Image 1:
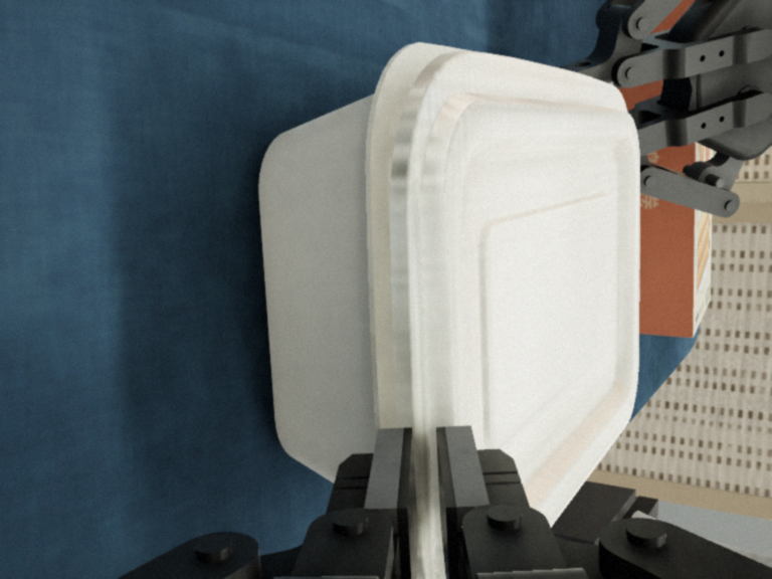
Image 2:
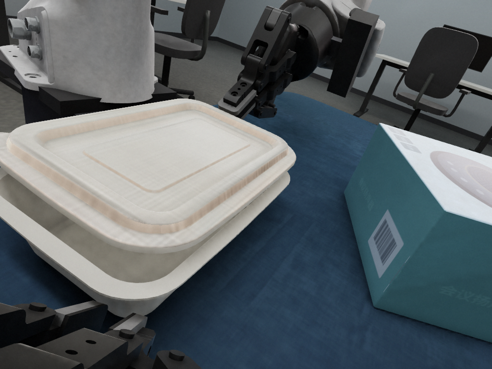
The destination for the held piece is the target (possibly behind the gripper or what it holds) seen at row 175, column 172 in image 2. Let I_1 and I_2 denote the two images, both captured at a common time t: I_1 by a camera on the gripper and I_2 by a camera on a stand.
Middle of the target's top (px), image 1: (520, 273)
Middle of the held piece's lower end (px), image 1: (548, 298)
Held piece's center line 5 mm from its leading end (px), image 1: (565, 299)
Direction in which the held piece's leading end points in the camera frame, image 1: [-0.87, -0.05, 0.49]
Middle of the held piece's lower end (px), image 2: (180, 151)
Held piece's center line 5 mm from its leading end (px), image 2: (182, 144)
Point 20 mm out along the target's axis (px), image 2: (176, 149)
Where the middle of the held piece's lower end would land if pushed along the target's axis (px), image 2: (178, 166)
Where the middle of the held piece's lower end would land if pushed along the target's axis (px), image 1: (507, 295)
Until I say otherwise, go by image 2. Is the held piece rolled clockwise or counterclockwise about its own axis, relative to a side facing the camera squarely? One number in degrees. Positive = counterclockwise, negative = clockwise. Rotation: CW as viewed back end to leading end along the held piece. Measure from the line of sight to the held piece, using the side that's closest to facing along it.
-35
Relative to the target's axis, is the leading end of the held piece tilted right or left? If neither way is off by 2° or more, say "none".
none
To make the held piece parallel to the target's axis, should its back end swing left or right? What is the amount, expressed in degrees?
Left, 1°
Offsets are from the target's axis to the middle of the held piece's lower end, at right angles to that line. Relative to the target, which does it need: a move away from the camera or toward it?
toward
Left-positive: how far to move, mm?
3.0 mm
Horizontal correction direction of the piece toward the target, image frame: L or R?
L
